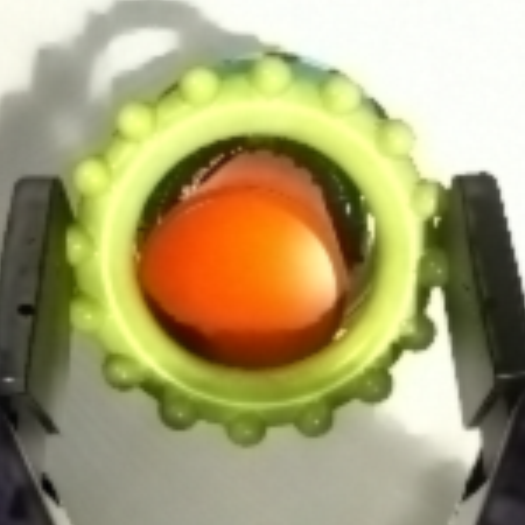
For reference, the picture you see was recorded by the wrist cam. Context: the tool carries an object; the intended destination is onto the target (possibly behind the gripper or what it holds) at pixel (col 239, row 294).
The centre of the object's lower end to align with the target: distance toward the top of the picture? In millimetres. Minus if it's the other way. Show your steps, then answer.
Leading end at (254, 248), target at (239, 294)
Gap along the axis ≈ 3.6 mm
Pushed straight on, it lands at (255, 245)
Its miss has a component of 49.9 px toward the top of the picture
Scale that way ≈ 5.24 px/mm
Offset = 49.9 / 5.24 = 9.5 mm
Final answer: -9.5
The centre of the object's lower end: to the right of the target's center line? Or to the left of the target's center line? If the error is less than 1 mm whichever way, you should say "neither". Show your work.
Leading end at (254, 248), target at (239, 294)
Gap along the axis ≈ 3.6 mm
Pushed straight on, it lands at (255, 245)
Its miss has a component of 16.4 px to the right
Scale that way ≈ 5.43 px/mm
Offset = 16.4 / 5.43 = 3.0 mm
Final answer: Right
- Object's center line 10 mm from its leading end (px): (257, 259)
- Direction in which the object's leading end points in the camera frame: [-0.03, 0.06, 1.00]
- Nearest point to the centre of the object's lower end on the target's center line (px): (238, 299)
